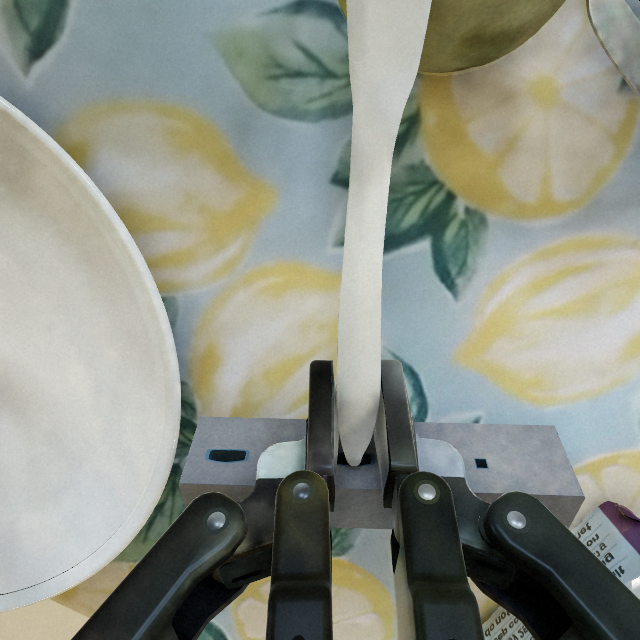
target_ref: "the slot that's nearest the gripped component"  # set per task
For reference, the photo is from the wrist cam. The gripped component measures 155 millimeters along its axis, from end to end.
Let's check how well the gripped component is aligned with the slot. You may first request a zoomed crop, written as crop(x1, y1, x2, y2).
crop(300, 370, 420, 490)
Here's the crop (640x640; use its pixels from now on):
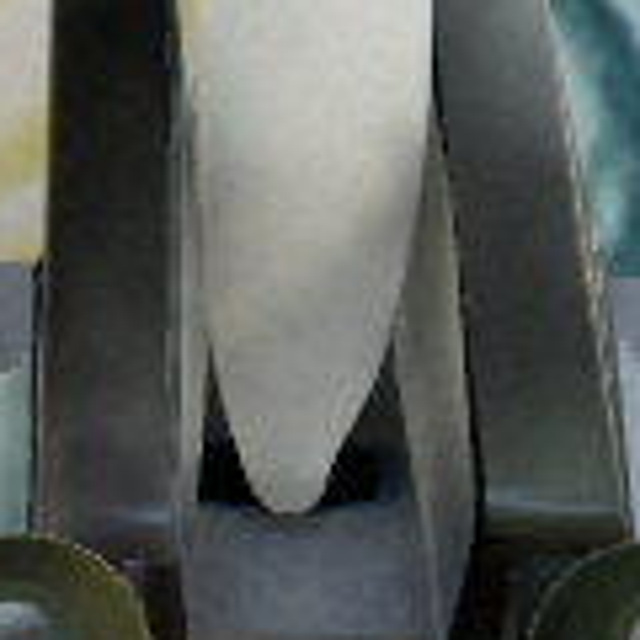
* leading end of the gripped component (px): (286, 495)
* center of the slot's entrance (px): (281, 478)
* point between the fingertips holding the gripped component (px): (293, 68)
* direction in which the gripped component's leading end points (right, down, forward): [-0.01, 0.85, 0.53]
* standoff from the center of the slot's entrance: 1.9 mm
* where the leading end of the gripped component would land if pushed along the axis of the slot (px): (285, 515)
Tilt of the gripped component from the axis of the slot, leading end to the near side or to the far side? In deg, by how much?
near side, 5°
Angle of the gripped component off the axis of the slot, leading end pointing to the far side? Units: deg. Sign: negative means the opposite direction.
-5
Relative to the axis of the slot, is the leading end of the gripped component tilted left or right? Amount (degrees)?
left, 1°
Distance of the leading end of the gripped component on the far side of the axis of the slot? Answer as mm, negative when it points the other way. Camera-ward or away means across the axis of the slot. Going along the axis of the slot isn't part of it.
-2.6
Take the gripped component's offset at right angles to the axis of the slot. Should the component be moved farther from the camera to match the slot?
Yes
